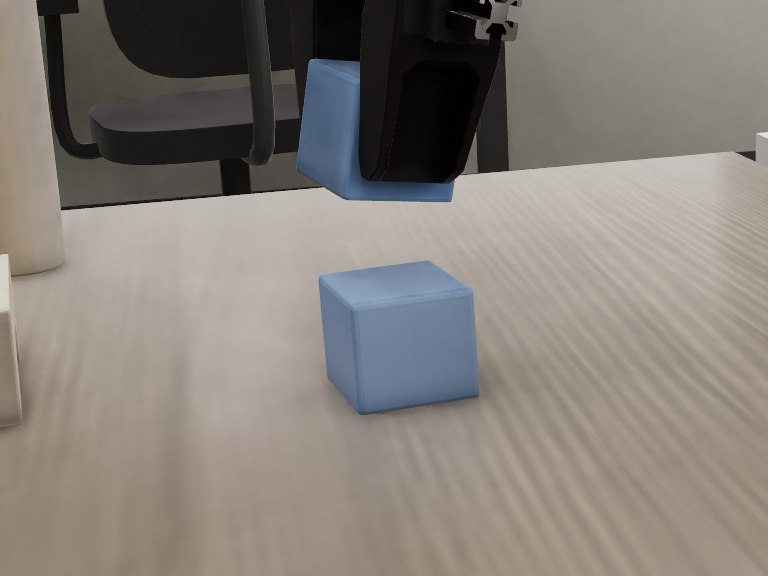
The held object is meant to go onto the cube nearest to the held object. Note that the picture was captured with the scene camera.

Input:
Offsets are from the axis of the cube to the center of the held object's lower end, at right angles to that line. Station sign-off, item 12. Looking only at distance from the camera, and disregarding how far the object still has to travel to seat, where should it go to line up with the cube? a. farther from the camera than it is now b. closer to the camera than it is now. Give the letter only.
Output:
b
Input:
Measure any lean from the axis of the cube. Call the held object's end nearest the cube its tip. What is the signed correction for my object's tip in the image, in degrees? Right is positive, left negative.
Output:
11°
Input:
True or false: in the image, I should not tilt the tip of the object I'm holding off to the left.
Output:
True
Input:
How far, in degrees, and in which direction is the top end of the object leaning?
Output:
11° to the right
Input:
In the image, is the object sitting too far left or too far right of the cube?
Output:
Left
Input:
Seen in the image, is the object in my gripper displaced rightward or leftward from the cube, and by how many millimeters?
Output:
Leftward, 3.5 mm
